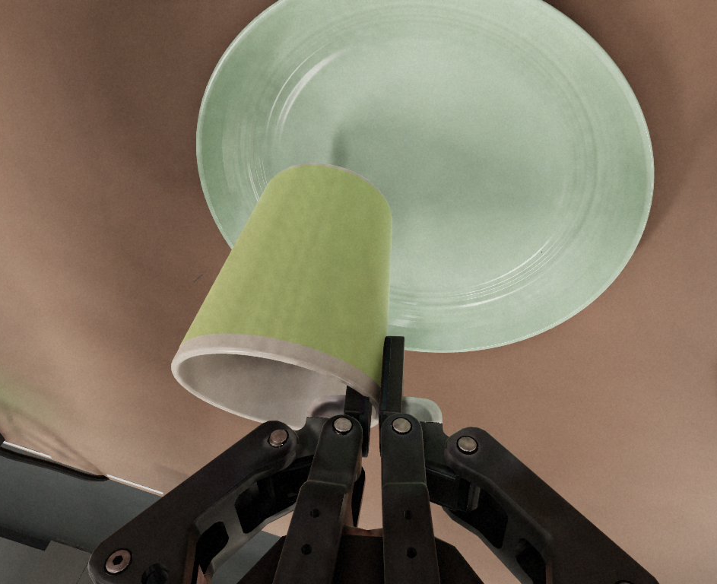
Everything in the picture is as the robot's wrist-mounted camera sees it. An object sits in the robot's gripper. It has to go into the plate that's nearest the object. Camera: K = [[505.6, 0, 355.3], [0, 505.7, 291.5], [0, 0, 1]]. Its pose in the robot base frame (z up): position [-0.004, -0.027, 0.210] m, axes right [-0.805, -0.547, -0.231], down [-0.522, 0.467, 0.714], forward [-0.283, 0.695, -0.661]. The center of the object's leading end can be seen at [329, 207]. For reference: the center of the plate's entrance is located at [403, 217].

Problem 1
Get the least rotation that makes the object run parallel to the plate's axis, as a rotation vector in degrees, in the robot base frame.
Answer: [8, 9, 0]
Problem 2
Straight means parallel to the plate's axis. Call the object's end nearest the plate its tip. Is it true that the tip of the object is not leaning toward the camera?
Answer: No
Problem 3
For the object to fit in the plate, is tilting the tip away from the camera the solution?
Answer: Yes
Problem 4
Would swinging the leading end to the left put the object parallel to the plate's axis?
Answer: No
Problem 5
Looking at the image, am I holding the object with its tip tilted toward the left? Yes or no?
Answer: Yes
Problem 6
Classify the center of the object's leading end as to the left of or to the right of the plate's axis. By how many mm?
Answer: 33.0 mm left
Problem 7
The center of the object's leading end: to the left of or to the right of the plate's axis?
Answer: Left
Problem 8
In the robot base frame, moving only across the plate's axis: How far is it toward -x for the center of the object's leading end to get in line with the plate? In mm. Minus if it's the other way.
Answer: 30.6
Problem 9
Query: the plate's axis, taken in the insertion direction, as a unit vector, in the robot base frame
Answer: [0.00, 0.00, -1.00]
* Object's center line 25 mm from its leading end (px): [317, 252]
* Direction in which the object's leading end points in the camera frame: [0.18, -0.84, 0.51]
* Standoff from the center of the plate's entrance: 8.9 mm
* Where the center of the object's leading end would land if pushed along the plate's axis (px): [334, 195]
